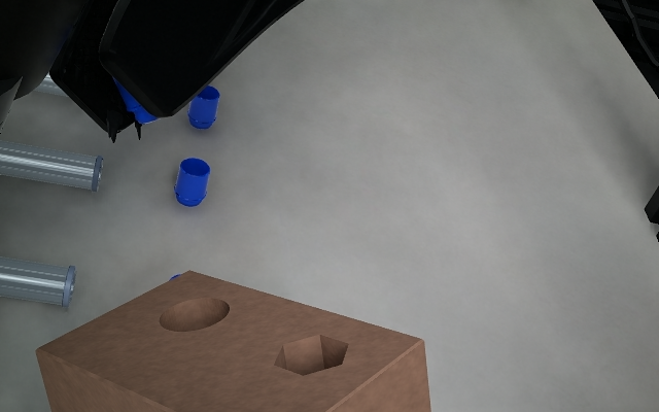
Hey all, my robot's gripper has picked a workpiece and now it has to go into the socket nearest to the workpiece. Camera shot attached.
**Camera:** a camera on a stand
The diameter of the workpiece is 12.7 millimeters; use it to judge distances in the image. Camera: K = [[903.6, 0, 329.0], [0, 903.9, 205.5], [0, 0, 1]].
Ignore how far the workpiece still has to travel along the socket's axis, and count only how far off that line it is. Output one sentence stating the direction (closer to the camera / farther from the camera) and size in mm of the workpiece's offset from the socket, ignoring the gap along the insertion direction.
The workpiece is 8.4 mm farther from the camera.

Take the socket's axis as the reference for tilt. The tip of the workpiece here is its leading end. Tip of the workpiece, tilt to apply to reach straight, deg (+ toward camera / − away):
-3.8°

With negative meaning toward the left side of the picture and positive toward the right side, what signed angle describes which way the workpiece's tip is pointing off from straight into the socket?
+14.6°

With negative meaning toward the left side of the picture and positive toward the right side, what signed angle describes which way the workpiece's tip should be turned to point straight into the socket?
-14.6°

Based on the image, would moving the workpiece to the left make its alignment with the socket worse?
No
